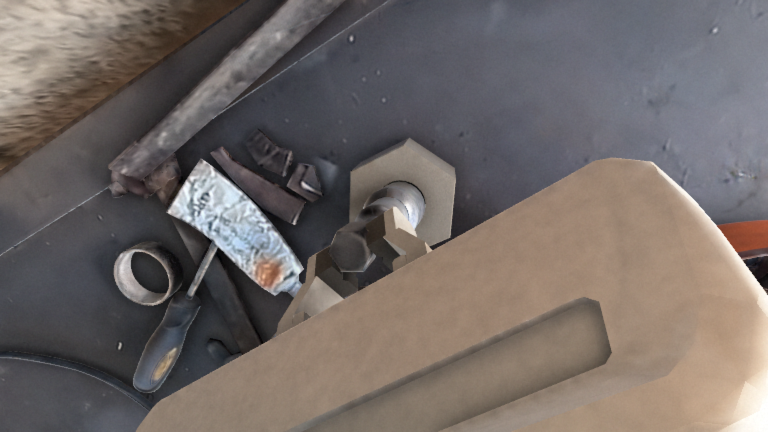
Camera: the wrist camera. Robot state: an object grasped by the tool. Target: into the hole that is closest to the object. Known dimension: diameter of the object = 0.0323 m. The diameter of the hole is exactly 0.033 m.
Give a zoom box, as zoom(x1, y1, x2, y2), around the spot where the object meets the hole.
zoom(300, 120, 460, 280)
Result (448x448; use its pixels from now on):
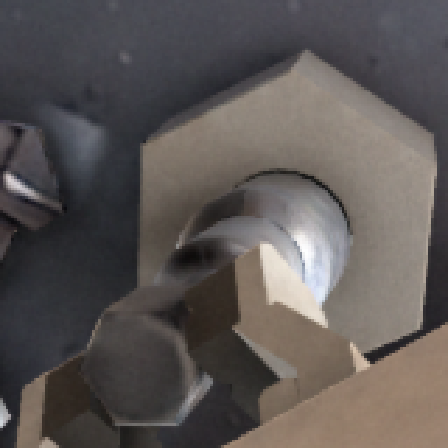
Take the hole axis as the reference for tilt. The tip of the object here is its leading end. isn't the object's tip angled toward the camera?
no
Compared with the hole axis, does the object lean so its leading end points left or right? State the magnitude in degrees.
right, 7 deg
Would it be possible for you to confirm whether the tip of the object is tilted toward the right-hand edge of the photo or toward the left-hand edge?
It is tilted toward the right-hand edge.
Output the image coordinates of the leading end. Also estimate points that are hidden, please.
(281, 241)
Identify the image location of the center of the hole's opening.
(281, 237)
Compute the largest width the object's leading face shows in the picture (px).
139 px
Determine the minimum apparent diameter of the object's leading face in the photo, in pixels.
133 px
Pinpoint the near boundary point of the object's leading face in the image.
(306, 177)
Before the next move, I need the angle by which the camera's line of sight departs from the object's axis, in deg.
15 deg
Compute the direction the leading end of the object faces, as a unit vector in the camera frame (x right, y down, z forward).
[0.22, -0.19, 0.96]
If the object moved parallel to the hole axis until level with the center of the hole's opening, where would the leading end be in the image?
(282, 238)
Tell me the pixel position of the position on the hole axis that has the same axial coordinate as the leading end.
(280, 241)
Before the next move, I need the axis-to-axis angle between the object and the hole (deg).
7 deg
